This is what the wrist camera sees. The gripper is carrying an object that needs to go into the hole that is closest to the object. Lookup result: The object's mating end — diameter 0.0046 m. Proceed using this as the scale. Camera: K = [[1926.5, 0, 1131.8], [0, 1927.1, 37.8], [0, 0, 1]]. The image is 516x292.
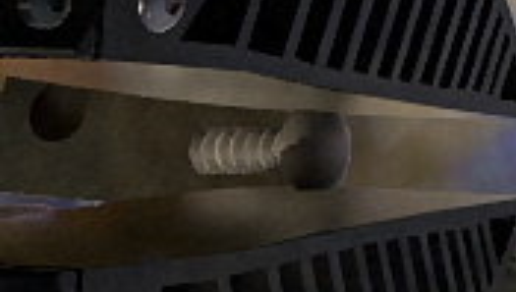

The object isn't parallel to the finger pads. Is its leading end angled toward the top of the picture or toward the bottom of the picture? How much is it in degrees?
4° down
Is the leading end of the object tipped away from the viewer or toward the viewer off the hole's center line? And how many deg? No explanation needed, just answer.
4° toward
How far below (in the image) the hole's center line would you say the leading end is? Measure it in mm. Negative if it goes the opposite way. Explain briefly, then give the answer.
Leading end at (189, 151), hole at (58, 111)
Gap along the axis ≈ 19.2 mm
Pushed straight in, it lands at (51, 108)
Its miss has a component of 1.3 px toward the top of the picture
Scale that way ≈ 10.3 px/mm
Offset = 1.3 / 10.3 = 0.1 mm
Final answer: -0.1
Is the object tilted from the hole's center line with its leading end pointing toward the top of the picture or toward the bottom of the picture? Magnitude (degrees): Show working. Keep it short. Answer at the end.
Leading end at (189, 151)
10 mm back along its center line: (278, 149)
If it were straight, that would be at (266, 175)
The difference has a component of 28.2 px toward the top of the picture
At about 10.88 px/mm, that's 28.2 / 10.88 = 2.6 mm
Its back end leans asin(2.6 / 10) = 15° that way, so its leading end points toward the bottom of the picture
Final answer: 15° down
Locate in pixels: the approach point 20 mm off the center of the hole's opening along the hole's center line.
(202, 156)
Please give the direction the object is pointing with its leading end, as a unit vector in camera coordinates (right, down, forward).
[-0.97, 0.03, 0.26]
